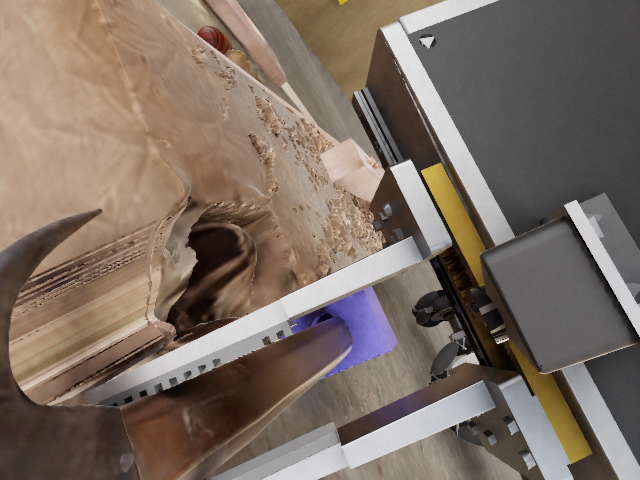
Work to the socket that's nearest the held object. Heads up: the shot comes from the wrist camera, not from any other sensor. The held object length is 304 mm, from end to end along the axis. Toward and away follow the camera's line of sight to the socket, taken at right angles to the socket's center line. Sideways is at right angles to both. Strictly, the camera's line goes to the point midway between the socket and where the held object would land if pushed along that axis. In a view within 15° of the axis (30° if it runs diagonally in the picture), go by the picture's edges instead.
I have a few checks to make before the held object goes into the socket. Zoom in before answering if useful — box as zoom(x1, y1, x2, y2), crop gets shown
zoom(260, 290, 380, 410)
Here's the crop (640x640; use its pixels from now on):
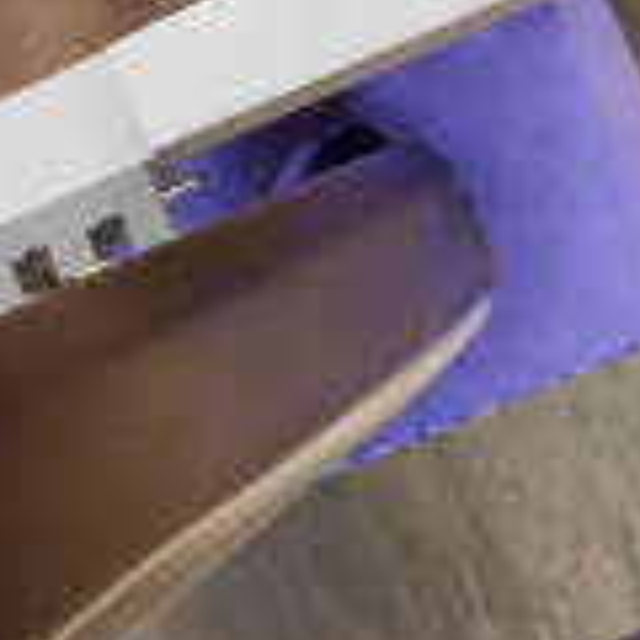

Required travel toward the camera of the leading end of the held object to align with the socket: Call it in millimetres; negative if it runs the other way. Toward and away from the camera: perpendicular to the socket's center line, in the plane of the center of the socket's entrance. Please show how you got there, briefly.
Leading end at [418, 242], socket at [357, 230]
Gap along the axis ≈ 1.6 mm
Pushed straight in, it lands at [421, 240]
Its miss has a component of 51.2 px toward the camera
Scale that way ≈ 6.19 px/mm
Offset = 51.2 / 6.19 = 8.3 mm
=> -8.3

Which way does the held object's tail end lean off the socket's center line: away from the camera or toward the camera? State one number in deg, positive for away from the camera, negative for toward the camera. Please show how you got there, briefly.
If it were straight, the held object would be seen about 19° from end-on
It's seen about 13° from end-on
Its tail end leans 19 - 13 = 6° toward the camera, so its leading end points away from the camera
=> -6

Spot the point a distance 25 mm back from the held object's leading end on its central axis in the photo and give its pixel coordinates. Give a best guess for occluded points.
[383, 264]

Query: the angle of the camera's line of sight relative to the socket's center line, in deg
20

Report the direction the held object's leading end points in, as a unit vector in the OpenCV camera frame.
[0.24, 0.10, 0.97]

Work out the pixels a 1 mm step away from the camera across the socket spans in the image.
6.1

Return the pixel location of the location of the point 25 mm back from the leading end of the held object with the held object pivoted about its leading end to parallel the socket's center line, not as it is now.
[370, 272]
